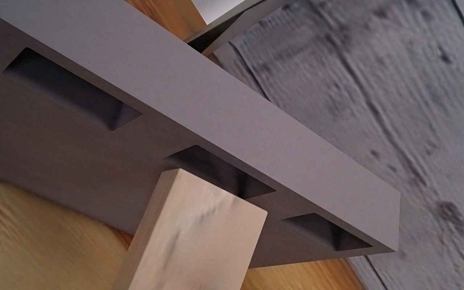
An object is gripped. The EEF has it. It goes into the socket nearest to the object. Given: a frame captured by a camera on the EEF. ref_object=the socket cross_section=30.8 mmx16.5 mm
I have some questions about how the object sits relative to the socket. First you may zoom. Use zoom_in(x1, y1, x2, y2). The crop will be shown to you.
zoom_in(70, 20, 340, 290)
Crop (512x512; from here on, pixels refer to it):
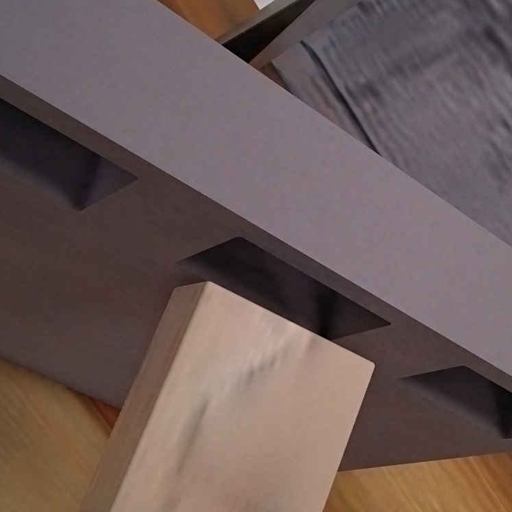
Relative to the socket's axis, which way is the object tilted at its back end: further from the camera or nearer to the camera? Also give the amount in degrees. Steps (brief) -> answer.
If it were straight, the object would be seen about 67° from end-on
It's seen about 79° from end-on
Its back end leans 79 - 67 = 12° further from the camera, so its leading end points nearer to the camera
Final answer: 12° further
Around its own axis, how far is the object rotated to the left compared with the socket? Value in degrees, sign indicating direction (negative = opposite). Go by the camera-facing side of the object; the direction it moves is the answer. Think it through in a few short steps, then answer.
Across its leading end, its midline runs from (190, 282) to (353, 363)
Matched to the socket, that would run from (198, 281) to (344, 362)
So it's rolled about 10° to the left
Final answer: 10
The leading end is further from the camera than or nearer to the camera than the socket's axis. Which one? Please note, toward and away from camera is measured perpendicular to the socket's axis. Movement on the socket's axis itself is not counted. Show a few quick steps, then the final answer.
Leading end at (275, 324), socket at (284, 294)
Gap along the axis ≈ 6.0 mm
Pushed straight in, it lands at (283, 288)
Its miss has a component of 5.3 px nearer to the camera
Scale that way ≈ 2.76 px/mm
Offset = 5.3 / 2.76 = 1.9 mm
Final answer: Nearer
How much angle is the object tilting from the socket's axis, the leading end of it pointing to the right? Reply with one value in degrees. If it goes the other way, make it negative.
9
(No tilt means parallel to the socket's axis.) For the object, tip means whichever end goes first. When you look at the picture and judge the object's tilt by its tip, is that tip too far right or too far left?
The tip is too far right.
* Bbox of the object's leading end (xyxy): [174, 278, 377, 363]
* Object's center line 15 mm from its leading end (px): (237, 419)
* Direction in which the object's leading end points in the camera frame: [0.36, -0.89, 0.29]
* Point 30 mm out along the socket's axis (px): (241, 486)
